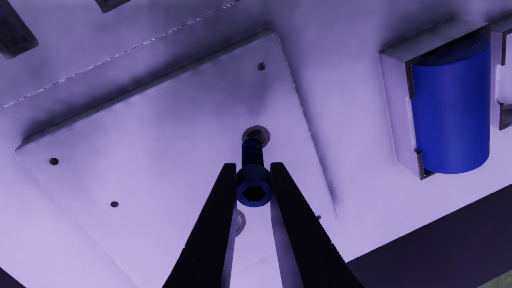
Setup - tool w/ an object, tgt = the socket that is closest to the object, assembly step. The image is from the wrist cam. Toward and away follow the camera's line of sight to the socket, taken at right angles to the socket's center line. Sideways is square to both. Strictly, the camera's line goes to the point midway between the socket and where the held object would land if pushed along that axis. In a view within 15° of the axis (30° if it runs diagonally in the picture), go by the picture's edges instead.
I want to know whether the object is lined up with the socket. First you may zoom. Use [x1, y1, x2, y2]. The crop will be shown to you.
[200, 100, 320, 220]
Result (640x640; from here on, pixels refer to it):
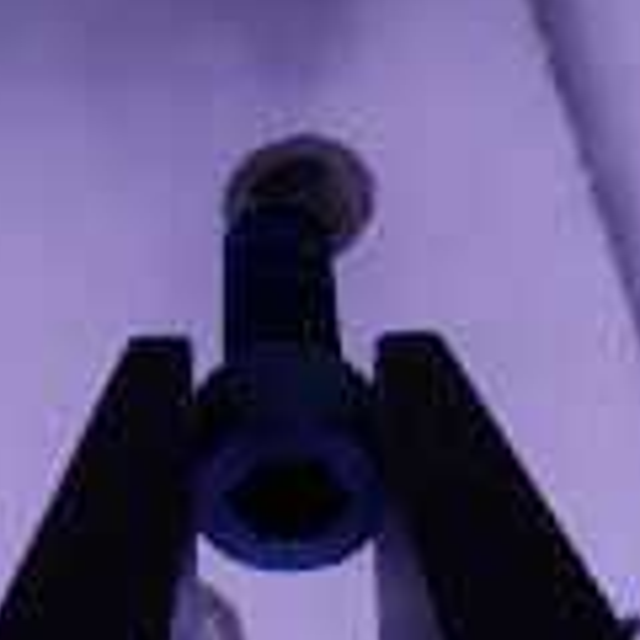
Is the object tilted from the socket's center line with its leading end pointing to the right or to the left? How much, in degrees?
14° right
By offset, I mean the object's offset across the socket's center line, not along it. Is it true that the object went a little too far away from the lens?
No
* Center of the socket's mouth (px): x=299, y=204
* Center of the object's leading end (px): x=276, y=242
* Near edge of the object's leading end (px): x=254, y=200
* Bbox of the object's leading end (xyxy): [222, 197, 330, 286]
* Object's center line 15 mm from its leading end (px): x=278, y=367
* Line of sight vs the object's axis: 34°
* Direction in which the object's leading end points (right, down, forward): [-0.02, -0.56, 0.83]
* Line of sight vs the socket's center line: 30°
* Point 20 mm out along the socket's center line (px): x=362, y=322
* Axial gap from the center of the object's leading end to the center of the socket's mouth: 14 mm
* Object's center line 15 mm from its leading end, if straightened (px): x=325, y=343
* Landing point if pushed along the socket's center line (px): x=239, y=167
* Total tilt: 14°
